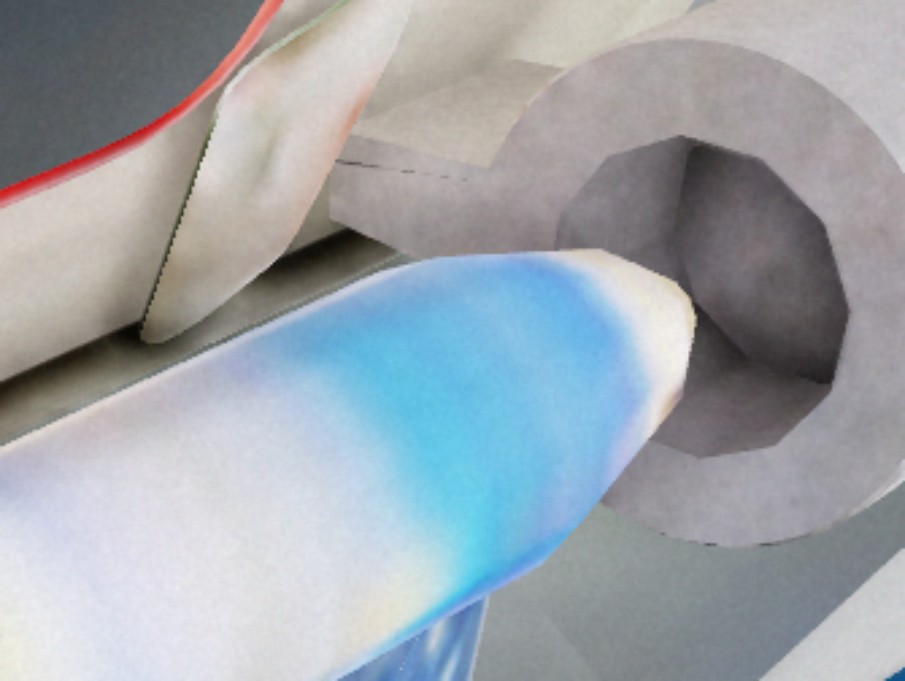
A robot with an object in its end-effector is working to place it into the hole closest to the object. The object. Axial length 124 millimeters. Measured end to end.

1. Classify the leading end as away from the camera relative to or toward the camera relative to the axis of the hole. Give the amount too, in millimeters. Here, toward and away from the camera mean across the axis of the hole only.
away, 0.2 mm
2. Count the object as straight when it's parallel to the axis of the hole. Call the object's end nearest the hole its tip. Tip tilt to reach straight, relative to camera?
8° away from the camera.
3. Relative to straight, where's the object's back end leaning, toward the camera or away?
It's leaning away from the camera.
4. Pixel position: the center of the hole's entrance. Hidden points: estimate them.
[690, 301]
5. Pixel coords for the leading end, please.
[662, 313]
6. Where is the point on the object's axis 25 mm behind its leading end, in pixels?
[434, 430]
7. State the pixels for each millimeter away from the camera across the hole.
11.3
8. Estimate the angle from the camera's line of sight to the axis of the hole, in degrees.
35°
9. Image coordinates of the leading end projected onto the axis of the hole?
[665, 314]
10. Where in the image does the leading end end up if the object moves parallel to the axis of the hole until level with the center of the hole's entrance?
[687, 300]
